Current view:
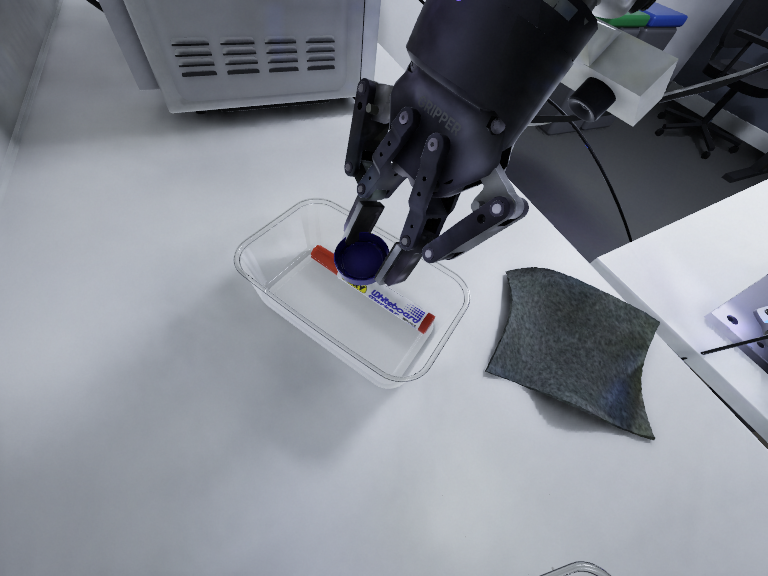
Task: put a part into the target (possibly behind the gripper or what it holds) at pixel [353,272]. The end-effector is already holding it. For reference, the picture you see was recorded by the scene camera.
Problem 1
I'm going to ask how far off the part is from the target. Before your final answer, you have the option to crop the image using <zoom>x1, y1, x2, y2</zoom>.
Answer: <zoom>60, 106, 530, 576</zoom>
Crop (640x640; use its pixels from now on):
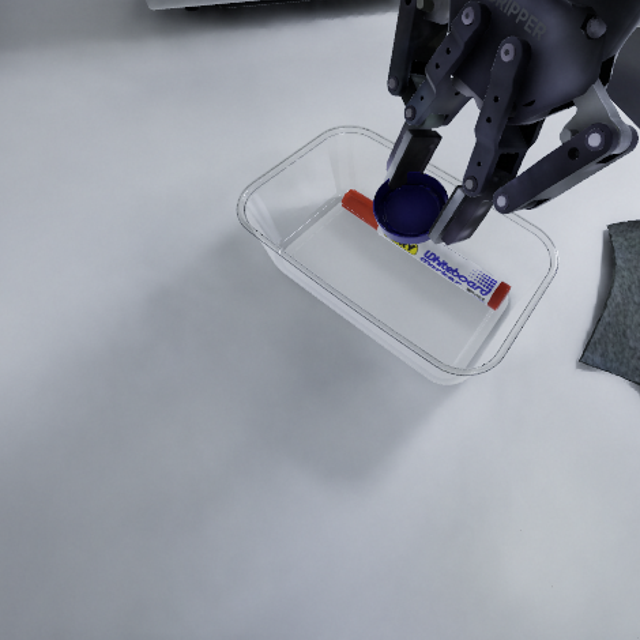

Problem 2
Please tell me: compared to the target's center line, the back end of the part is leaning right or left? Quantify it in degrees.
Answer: left, 7.7 degrees

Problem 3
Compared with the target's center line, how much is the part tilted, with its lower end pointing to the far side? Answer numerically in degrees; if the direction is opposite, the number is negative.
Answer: 10.5

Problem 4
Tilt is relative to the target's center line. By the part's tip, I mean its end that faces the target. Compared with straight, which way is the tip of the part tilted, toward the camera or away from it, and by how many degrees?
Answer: Away from the camera, 10.5°
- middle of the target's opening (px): (399,226)
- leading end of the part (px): (412,212)
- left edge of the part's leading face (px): (376,211)
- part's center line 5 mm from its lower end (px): (411,207)
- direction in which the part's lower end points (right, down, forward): [0.02, 0.42, 0.91]
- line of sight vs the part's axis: 30.1 degrees
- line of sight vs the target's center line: 37.8 degrees
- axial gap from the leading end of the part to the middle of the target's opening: 13.5 mm
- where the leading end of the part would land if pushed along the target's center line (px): (410,226)
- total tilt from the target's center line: 13.0 degrees
